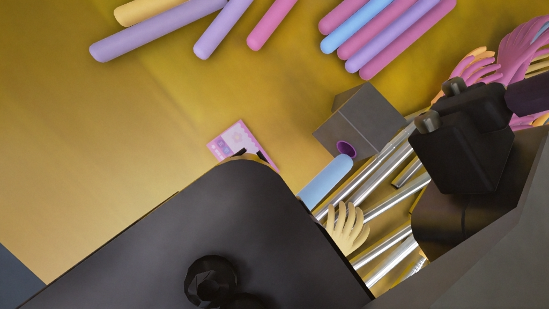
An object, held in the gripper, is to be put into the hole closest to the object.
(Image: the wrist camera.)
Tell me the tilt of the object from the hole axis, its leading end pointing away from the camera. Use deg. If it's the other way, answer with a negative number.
5

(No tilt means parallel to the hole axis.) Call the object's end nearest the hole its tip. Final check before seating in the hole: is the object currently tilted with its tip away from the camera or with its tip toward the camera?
It is tilted with its tip 5° away from the camera.
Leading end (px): (346, 159)
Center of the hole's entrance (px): (346, 149)
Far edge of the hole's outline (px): (342, 153)
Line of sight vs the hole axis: 57°
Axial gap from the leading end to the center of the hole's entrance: 5.1 mm
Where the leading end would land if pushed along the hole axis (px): (350, 155)
